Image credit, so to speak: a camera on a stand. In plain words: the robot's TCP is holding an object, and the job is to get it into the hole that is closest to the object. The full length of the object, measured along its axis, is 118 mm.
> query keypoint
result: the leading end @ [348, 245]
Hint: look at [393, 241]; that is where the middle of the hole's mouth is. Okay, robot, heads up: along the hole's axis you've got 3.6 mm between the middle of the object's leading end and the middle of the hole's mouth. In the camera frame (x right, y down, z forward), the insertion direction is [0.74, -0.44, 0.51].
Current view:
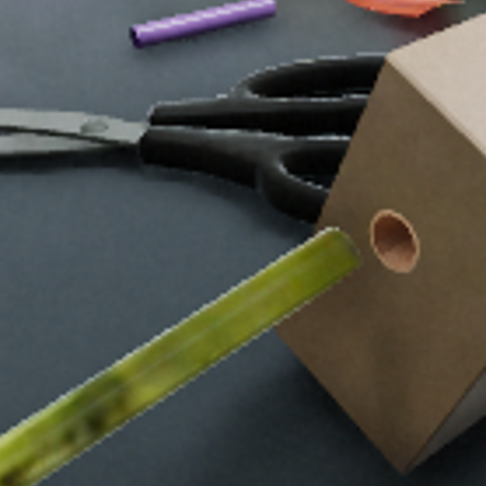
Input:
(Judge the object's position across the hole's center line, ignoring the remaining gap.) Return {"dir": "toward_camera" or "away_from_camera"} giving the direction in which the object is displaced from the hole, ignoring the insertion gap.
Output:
{"dir": "away_from_camera"}
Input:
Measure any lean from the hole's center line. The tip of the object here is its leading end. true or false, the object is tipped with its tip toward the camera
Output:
true
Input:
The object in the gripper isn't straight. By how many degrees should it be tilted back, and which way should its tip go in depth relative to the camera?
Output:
6°, tip away from the camera
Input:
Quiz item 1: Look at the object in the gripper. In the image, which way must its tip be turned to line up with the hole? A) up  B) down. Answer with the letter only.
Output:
B
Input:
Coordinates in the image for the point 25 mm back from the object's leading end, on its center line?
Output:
[220, 331]
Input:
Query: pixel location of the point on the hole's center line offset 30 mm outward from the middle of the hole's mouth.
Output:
[238, 327]
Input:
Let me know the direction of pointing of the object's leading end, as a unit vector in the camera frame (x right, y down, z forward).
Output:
[0.73, -0.53, 0.42]
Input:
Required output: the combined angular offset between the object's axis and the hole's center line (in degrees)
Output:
7
